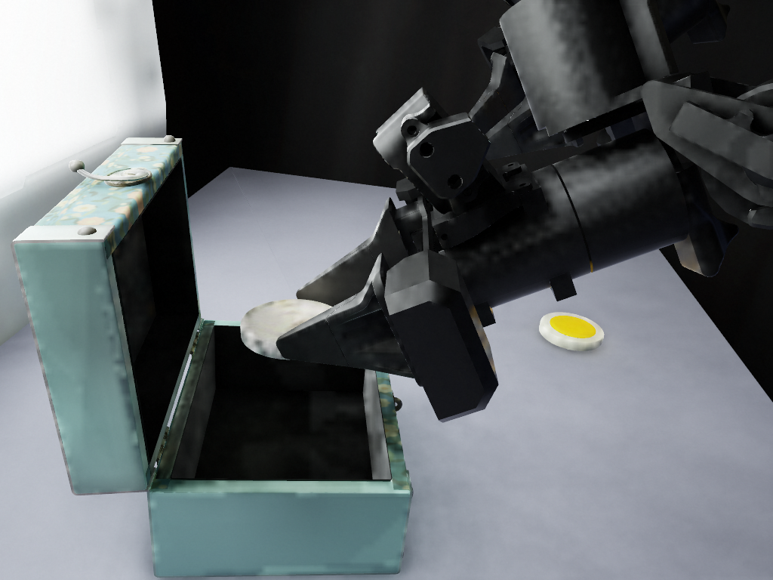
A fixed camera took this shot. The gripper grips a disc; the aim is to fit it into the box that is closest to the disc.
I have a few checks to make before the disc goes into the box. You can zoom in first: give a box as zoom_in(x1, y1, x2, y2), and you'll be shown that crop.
zoom_in(40, 180, 440, 580)
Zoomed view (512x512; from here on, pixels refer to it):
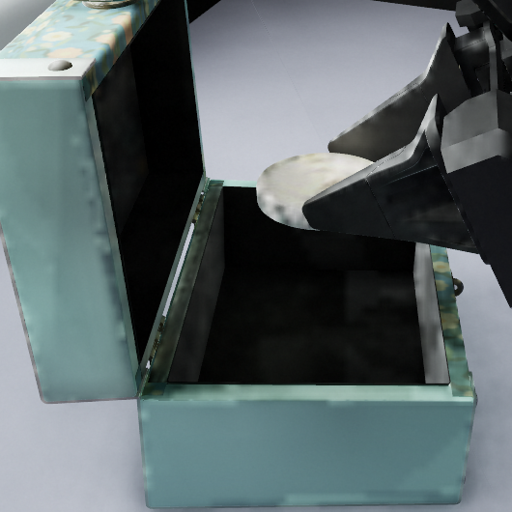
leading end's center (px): (324, 198)
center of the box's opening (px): (318, 269)
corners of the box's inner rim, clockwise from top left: (222, 186), (421, 193), (450, 384), (166, 382)
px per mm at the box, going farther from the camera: 1.3
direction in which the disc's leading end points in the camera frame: [-0.06, 0.91, 0.40]
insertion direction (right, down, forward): [-0.10, 0.89, 0.44]
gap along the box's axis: 36.1 mm
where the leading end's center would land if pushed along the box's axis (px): (321, 267)
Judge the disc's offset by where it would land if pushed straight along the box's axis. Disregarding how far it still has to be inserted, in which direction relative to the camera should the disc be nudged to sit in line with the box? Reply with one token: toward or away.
toward
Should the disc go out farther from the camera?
No
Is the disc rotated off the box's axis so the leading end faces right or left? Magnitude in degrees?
2.3° right
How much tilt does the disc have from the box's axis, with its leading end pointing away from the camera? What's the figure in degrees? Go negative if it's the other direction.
-2.6
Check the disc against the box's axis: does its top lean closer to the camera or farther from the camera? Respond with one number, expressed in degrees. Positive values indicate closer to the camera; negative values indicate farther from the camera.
-2.6
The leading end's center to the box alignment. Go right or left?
left
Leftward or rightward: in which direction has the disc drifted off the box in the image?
Rightward
